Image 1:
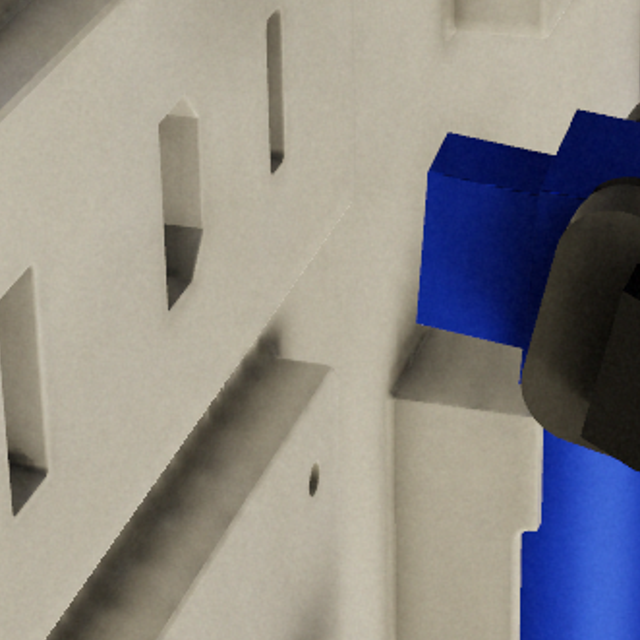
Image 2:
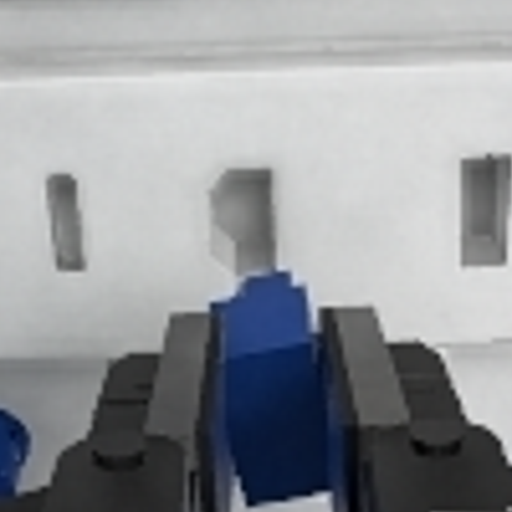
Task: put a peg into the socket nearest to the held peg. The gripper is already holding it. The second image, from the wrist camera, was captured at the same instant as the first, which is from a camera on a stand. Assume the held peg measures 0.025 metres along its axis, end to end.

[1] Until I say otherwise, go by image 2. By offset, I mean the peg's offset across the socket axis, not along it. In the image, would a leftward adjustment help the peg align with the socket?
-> Yes

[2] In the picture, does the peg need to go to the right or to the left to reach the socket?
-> It needs to go to the left.

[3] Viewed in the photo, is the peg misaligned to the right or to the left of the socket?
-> Right

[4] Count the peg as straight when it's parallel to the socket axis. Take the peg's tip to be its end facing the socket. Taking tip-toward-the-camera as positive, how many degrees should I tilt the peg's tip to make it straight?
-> 7 degrees

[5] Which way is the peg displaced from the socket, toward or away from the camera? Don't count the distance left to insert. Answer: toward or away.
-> away

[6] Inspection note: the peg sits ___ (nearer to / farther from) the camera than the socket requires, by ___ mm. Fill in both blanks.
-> Farther from, 2.4 mm

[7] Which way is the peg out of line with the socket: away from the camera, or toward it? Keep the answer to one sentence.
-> It is out of line away from the camera.
